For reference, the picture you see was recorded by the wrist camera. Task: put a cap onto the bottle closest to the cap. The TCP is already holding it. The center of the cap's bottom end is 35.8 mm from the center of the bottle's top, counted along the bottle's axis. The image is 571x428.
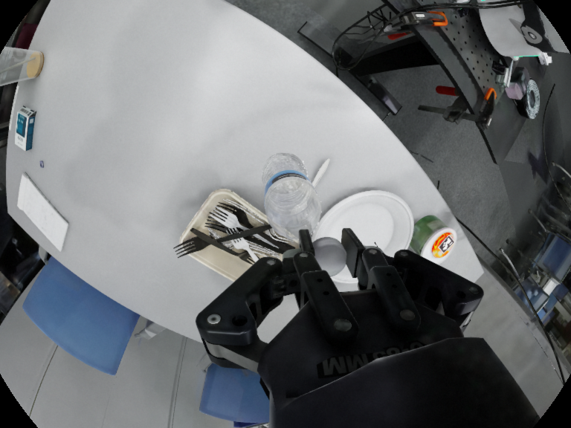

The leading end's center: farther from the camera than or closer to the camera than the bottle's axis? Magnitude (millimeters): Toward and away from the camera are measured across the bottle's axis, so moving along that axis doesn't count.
Closer, 0.6 mm
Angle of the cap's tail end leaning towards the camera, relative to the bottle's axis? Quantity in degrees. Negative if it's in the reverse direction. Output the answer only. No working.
7.3
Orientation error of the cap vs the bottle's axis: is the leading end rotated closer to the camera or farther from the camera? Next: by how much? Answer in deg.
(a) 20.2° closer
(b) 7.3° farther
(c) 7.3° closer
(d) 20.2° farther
b
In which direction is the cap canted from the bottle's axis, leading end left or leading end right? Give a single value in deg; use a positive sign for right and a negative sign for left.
0.1
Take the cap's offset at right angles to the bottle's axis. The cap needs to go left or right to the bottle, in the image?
Left
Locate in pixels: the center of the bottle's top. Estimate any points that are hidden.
[299, 234]
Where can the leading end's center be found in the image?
[324, 253]
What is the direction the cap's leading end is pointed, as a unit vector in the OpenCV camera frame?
[-0.05, -0.36, 0.93]
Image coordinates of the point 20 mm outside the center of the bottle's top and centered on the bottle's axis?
[303, 247]
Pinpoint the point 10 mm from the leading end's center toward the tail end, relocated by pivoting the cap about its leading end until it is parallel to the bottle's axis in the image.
[327, 261]
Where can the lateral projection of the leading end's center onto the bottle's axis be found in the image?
[306, 260]
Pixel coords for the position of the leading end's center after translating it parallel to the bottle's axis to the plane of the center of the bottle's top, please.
[315, 229]
